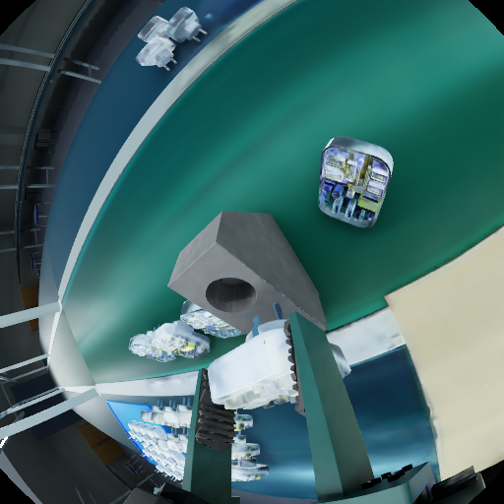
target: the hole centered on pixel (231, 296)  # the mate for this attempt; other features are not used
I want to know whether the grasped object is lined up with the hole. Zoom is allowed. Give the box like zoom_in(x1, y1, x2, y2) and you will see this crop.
zoom_in(140, 190, 340, 390)
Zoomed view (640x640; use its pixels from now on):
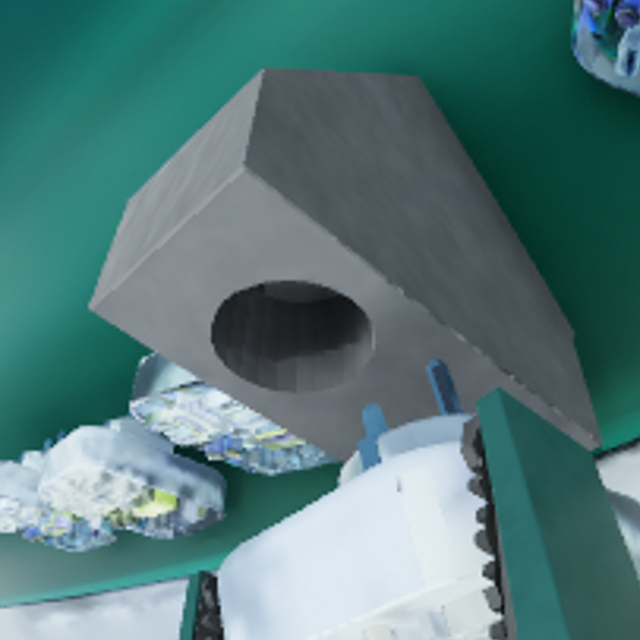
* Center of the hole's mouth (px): (292, 341)
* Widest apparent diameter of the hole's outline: 165 px
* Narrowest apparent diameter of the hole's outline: 112 px
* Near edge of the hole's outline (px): (288, 279)
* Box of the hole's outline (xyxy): [210, 280, 375, 393]
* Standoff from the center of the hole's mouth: 18.5 mm
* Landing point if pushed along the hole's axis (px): (397, 325)
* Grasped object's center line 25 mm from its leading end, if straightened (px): (408, 481)
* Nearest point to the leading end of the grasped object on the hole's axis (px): (288, 401)
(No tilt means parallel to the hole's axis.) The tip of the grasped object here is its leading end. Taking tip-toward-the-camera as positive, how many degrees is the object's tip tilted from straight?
6 degrees
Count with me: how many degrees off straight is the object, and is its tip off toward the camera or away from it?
6 degrees, toward the camera.
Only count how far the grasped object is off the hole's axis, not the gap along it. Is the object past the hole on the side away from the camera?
No
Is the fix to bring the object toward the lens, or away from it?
Away from the lens, 5.7 mm.
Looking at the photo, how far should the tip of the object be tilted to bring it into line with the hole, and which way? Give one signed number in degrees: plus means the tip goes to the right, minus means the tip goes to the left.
11°
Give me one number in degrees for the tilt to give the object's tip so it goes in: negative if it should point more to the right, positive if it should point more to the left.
-11°
